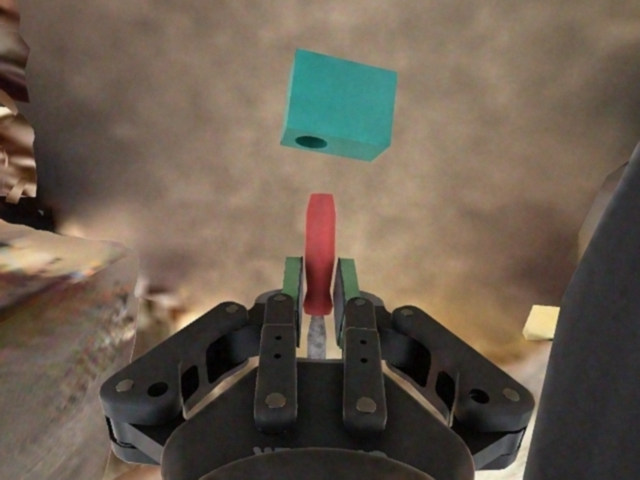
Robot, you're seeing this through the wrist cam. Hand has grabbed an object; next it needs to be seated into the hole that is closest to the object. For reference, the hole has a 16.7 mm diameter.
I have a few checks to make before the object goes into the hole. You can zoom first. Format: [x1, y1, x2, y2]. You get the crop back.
[200, 90, 420, 310]
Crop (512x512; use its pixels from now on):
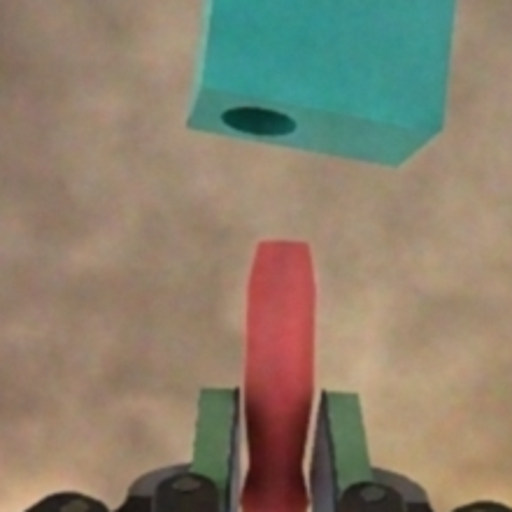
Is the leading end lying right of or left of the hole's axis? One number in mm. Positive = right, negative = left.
8.7
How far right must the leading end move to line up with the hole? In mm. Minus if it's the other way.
-8.7
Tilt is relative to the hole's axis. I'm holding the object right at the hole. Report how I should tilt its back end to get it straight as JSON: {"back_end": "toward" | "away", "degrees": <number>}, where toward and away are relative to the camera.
{"back_end": "toward", "degrees": 7}
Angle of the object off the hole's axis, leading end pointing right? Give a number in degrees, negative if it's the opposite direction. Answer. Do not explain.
-5
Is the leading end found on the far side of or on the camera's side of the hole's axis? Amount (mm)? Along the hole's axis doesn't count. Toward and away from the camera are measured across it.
6.1 mm to the far side
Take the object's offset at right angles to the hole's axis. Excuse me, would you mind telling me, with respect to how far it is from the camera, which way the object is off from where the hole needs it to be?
Too far from the camera
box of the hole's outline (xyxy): [221, 107, 296, 136]
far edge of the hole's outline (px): [258, 135]
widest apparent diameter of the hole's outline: 76 px
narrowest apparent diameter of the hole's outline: 27 px
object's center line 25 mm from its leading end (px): [279, 354]
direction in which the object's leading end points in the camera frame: [0.03, -1.00, -0.01]
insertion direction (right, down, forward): [0.12, -0.99, 0.11]
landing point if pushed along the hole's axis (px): [296, 136]
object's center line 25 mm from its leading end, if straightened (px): [270, 353]
